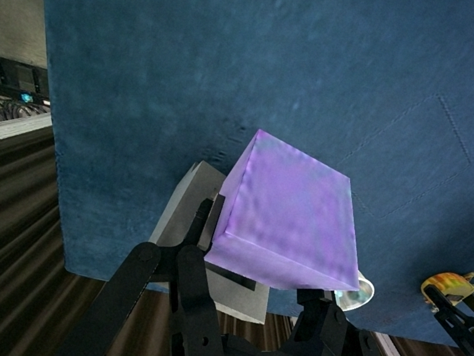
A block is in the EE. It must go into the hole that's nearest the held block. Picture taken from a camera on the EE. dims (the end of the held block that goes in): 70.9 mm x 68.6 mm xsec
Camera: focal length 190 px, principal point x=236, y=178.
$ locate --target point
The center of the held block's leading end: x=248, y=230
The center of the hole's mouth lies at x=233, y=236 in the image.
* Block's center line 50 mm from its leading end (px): x=279, y=212
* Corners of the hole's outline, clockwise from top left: x=214, y=187, x=267, y=222, x=254, y=291, x=183, y=257
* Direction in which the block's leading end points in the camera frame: [-0.36, 0.47, 0.81]
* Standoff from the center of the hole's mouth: 23.7 mm
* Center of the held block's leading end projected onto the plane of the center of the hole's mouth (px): x=232, y=236
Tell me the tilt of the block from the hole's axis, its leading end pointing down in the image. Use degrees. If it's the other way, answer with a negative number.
+5.2
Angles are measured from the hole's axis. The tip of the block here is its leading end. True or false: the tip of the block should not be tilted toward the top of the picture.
False
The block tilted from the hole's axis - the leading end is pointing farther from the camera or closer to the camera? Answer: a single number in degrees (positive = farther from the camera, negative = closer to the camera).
+12.8
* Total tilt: 13.8°
